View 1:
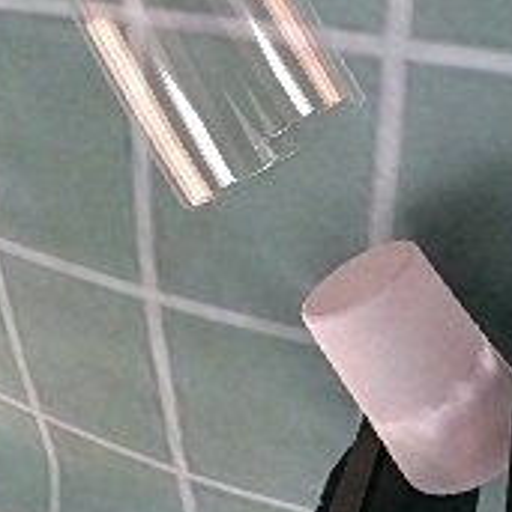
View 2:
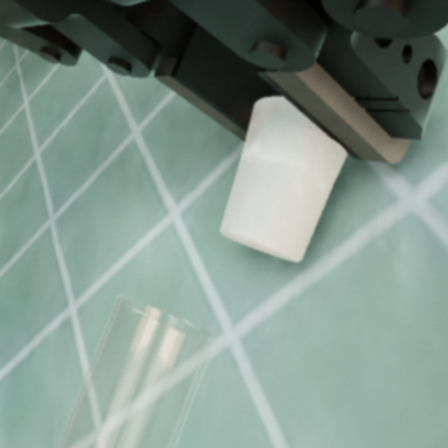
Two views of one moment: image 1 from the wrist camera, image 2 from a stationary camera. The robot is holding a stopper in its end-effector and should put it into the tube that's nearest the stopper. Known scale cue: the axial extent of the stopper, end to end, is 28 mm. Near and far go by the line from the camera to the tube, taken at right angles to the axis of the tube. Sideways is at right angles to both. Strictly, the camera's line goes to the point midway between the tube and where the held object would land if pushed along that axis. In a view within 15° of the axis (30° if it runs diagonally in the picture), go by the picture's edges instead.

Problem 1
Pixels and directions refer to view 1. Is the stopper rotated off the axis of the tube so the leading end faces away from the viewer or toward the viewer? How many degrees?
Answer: Away, 1°

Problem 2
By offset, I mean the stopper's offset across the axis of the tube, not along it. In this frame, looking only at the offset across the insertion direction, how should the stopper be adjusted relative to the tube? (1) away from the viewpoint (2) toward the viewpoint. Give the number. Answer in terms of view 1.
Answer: 2

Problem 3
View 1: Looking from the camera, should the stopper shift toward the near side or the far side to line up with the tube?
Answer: Near side
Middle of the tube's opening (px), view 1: (274, 152)
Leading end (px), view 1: (356, 277)
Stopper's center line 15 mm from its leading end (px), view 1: (421, 371)
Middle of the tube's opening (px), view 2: (166, 315)
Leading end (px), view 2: (258, 247)
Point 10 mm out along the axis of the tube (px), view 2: (185, 266)
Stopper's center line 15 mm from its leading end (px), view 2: (283, 176)
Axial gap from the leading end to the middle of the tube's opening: 18.7 mm
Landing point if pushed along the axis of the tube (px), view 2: (224, 339)
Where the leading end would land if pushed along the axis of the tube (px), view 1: (269, 141)
